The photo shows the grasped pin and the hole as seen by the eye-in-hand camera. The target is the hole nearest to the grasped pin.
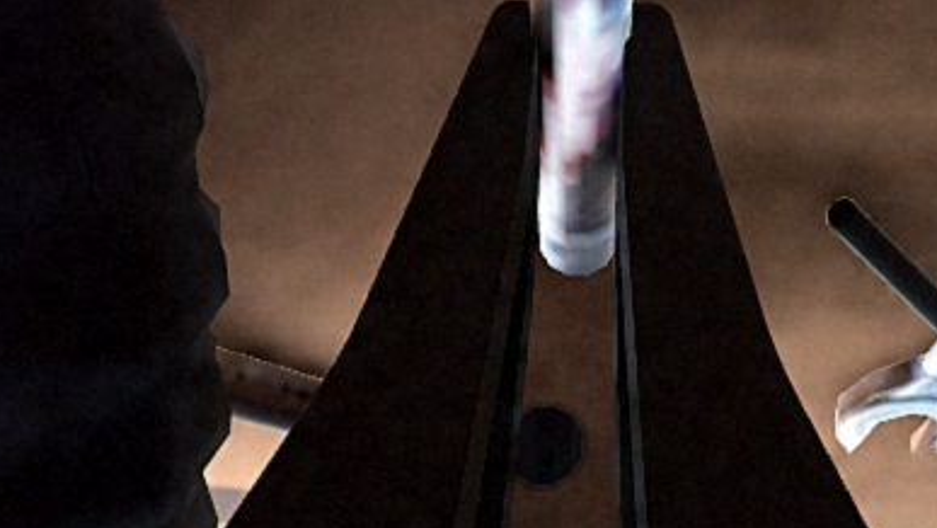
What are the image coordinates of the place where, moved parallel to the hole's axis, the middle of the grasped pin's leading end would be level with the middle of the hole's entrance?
(571, 364)
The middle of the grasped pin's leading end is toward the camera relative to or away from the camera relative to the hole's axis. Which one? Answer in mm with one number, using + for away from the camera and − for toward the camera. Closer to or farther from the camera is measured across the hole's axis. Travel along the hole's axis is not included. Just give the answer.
8.7
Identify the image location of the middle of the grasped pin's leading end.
(578, 243)
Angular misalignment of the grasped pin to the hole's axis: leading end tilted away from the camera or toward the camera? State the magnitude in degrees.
away, 6°
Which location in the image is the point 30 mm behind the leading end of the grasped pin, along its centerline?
(580, 76)
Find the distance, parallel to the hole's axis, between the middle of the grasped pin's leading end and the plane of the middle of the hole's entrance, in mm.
25.4 mm
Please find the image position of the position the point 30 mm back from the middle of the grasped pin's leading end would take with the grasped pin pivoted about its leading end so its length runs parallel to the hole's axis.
(589, 45)
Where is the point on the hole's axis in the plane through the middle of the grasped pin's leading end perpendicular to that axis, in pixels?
(547, 328)
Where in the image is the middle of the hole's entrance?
(544, 444)
